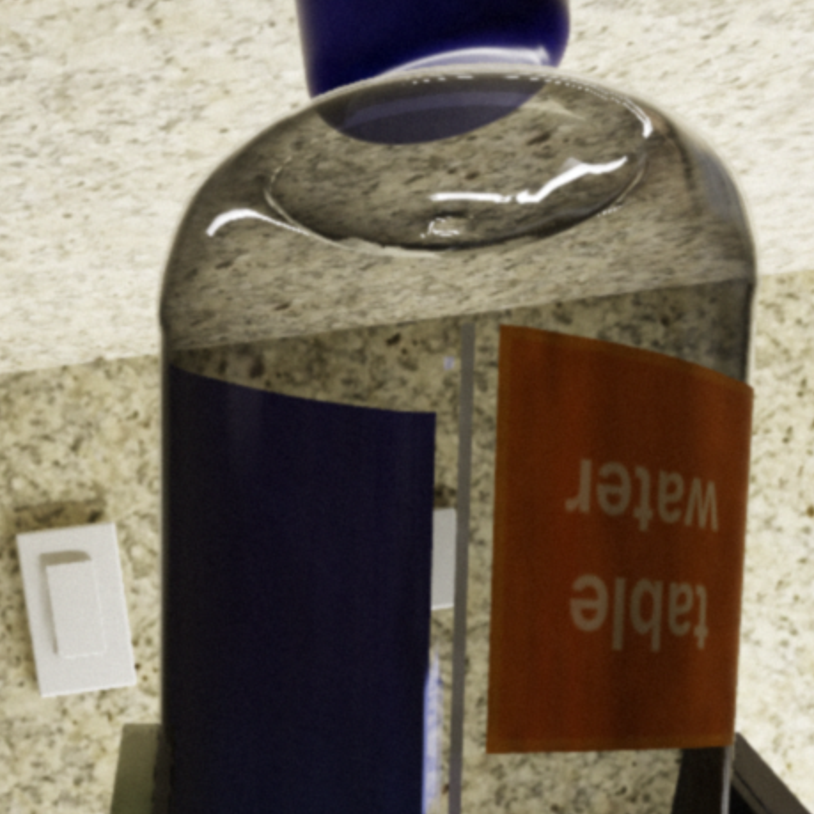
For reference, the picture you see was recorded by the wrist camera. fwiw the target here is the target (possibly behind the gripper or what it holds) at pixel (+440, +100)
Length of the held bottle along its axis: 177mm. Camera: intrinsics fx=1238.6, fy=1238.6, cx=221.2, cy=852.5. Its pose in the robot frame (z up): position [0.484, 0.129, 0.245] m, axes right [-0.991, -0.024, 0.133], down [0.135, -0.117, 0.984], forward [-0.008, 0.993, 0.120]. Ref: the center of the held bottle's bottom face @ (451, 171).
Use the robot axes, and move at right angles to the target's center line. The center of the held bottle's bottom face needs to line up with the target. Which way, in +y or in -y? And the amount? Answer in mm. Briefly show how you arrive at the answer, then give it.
Move right ≈ -0.4 mm, along [-0.97, -0.24, 0.00]
Move away from the camera ≈ 0.1 mm, along [-0.24, 0.97, 0.00]
y: -0.4 × -0.24 + 0.1 × 0.97 = 0.2 mm
So: +y, 0.2 mm

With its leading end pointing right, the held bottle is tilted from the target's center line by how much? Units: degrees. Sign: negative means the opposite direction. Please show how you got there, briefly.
Leading end at (451, 171)
50 mm back along its center line: (438, 601)
If it were straight, that would be at (496, 597)
The difference has a component of 58.0 px left
At about 8.31 px/mm, that's 58.0 / 8.31 = 7.0 mm
Its rear end leans asin(7.0 / 50) = 8° that way, so its leading end points right
So: +8

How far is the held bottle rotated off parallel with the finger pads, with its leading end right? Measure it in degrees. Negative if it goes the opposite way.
0

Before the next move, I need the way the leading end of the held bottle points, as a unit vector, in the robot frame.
[-0.14, -0.01, -0.99]

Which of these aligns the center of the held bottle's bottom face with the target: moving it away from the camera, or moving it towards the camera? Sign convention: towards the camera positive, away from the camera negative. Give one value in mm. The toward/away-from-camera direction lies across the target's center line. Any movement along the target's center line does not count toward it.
-0.1

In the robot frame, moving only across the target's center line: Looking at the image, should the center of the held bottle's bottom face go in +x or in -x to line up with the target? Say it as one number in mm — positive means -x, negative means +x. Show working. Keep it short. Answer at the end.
Move right ≈ -0.4 mm, along [-0.97, -0.24, 0.00]
Move away from the camera ≈ 0.1 mm, along [-0.24, 0.97, 0.00]
x: -0.4 × -0.97 + 0.1 × -0.24 = 0.4 mm
So: -0.4
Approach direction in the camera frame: [-0.13, -0.98, -0.12]
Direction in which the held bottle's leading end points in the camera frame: [0.01, -0.99, -0.13]
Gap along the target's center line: 8.0 mm
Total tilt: 8°
